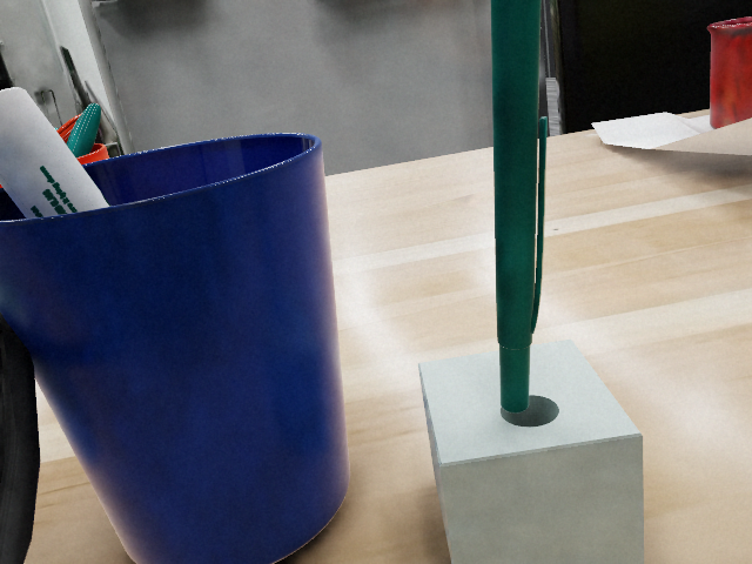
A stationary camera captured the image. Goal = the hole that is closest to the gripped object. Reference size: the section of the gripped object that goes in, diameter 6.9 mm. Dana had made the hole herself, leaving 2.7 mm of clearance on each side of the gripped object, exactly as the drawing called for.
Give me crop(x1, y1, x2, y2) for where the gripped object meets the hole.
crop(400, 240, 620, 460)
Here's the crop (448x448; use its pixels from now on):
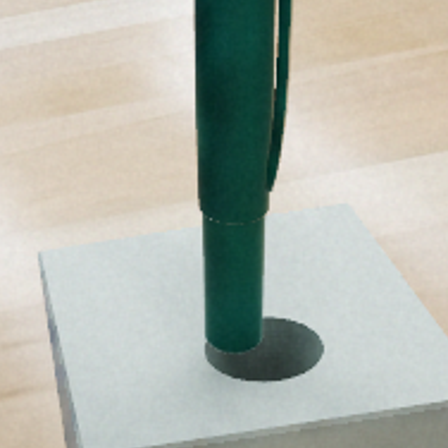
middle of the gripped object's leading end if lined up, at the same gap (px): (262, 333)
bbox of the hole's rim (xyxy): [204, 316, 323, 382]
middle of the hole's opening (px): (263, 348)

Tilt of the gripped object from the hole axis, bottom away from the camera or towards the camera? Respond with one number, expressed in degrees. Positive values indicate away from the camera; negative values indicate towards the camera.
2.8

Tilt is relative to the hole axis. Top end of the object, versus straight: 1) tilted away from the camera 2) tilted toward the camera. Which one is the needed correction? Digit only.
1

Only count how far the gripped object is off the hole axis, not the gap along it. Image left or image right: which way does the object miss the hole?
Image left

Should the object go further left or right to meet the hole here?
right

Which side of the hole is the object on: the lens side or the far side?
the lens side

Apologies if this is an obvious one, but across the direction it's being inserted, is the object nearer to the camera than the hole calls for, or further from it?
nearer
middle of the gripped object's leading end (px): (233, 339)
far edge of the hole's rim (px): (260, 316)
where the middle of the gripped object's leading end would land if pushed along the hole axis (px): (234, 353)

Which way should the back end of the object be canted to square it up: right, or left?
It should be canted left.
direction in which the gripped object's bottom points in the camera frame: [0.08, 0.91, 0.41]
